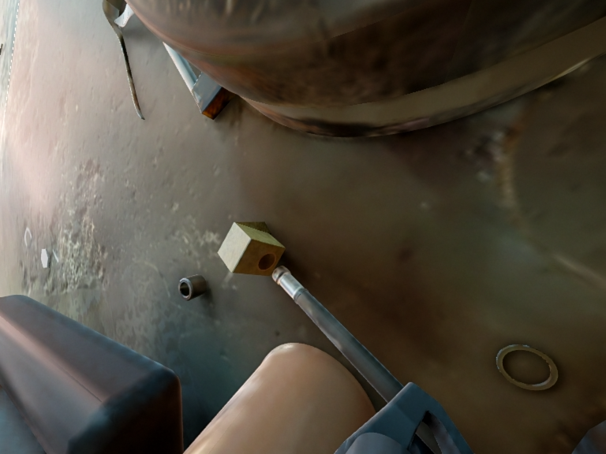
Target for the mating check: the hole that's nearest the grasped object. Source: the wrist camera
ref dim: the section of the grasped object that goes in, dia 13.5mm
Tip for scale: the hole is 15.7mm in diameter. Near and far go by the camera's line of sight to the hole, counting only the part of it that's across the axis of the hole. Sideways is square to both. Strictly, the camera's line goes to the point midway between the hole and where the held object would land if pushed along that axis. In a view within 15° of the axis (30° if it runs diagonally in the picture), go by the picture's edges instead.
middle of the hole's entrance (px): [266, 261]
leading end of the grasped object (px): [278, 271]
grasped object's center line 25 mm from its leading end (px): [296, 291]
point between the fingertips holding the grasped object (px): [416, 403]
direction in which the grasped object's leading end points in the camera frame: [-0.64, -0.44, 0.63]
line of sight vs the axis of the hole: 49°
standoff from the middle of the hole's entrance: 10 mm
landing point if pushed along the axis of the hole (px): [271, 265]

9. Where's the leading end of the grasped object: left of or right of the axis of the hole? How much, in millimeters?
1 mm right

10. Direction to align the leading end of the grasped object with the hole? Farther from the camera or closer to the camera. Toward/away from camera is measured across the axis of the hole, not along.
closer
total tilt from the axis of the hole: 1°
